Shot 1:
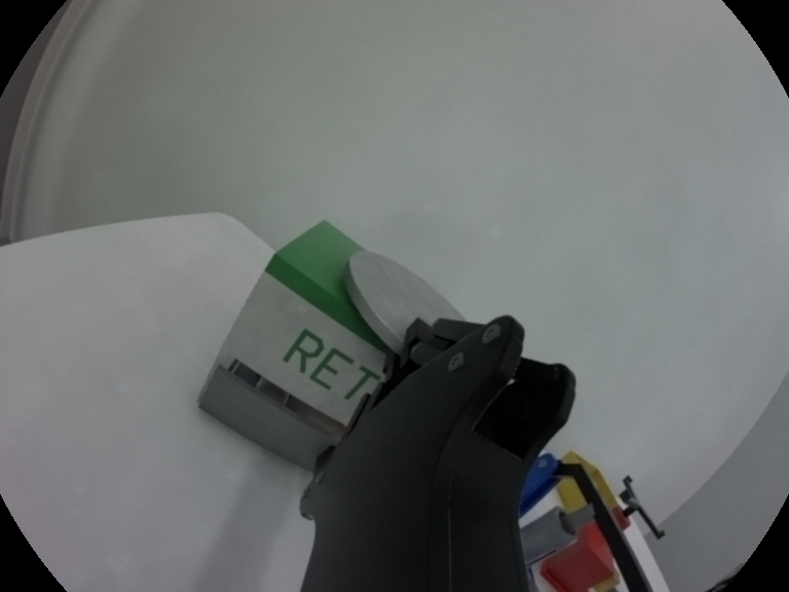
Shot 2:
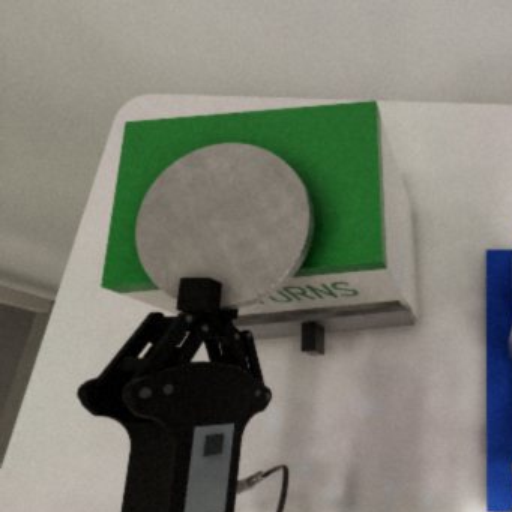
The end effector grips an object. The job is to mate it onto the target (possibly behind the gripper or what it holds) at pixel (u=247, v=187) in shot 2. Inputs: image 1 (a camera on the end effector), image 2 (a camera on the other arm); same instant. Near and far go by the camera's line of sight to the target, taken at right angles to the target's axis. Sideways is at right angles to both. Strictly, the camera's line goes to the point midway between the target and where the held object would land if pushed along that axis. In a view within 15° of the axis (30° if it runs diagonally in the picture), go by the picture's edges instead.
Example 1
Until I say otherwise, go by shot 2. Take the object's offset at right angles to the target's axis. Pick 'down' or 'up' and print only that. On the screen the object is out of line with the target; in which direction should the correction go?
up
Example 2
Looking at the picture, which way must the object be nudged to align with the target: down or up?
Up
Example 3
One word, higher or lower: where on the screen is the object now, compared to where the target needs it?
lower
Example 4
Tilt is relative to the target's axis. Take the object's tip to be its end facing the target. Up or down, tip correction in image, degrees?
Down 4°
